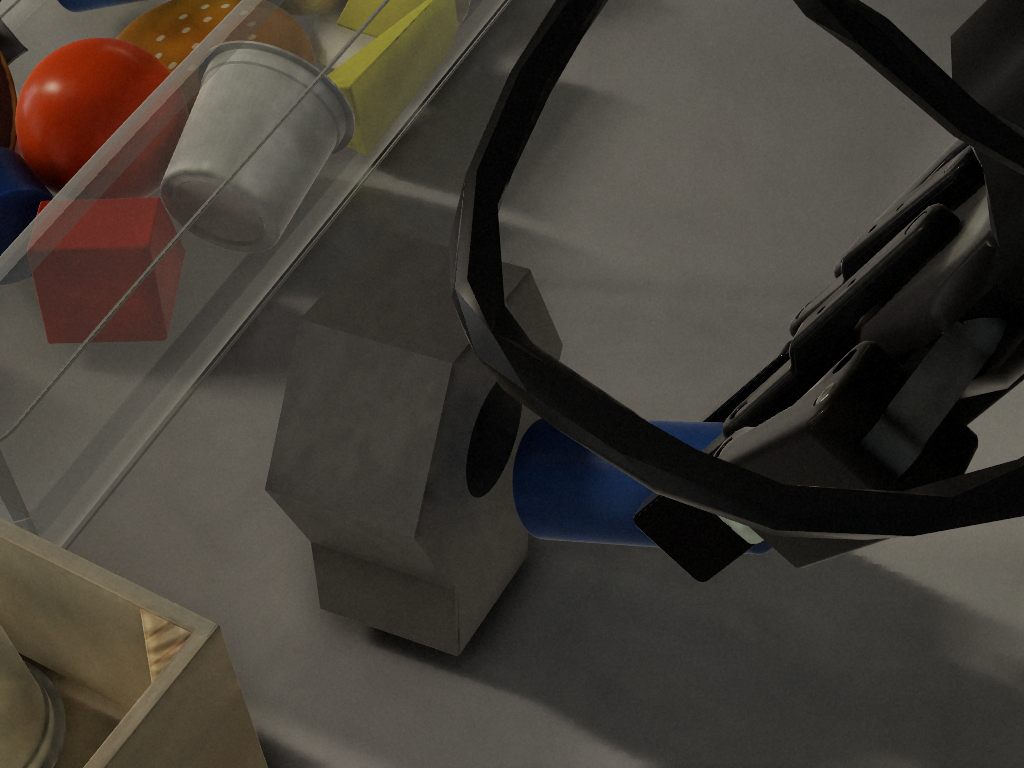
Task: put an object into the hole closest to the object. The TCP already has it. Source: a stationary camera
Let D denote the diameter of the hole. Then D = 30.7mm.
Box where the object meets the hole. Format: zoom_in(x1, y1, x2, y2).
zoom_in(420, 300, 690, 570)
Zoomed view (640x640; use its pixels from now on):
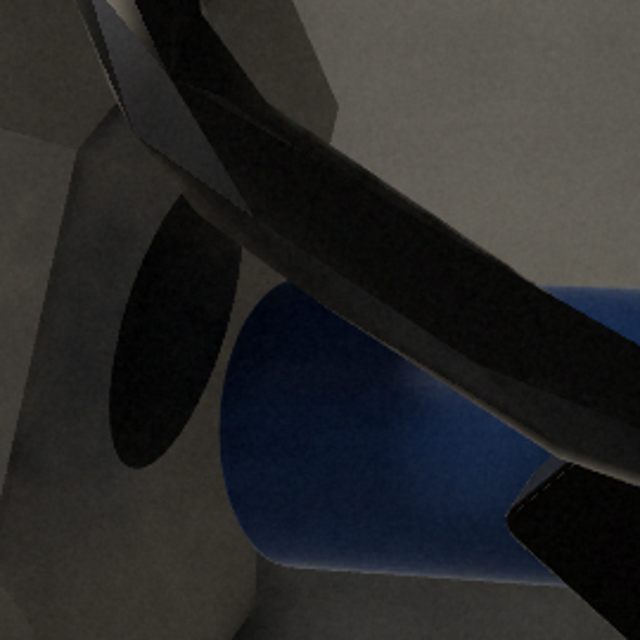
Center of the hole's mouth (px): [177, 320]
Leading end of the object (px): [289, 421]
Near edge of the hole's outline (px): [126, 304]
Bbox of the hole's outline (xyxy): [109, 173, 242, 468]
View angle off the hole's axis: 70 deg
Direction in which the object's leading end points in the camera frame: [-0.85, -0.02, 0.52]
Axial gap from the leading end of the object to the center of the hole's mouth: 13.4 mm
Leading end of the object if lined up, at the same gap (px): [299, 357]
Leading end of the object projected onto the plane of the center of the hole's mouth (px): [167, 383]
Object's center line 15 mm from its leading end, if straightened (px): [429, 464]

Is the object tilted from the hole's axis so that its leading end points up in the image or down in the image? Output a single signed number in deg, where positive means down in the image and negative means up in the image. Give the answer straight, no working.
+12

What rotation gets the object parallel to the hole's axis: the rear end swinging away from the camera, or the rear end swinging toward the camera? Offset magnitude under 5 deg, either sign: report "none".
Away

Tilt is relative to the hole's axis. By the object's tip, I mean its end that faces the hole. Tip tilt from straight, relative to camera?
13° away from the camera.

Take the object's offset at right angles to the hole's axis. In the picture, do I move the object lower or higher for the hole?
Move it higher in the picture.

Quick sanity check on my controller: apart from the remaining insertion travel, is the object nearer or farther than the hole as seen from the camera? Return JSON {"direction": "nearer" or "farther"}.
{"direction": "farther"}
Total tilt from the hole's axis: 18 deg
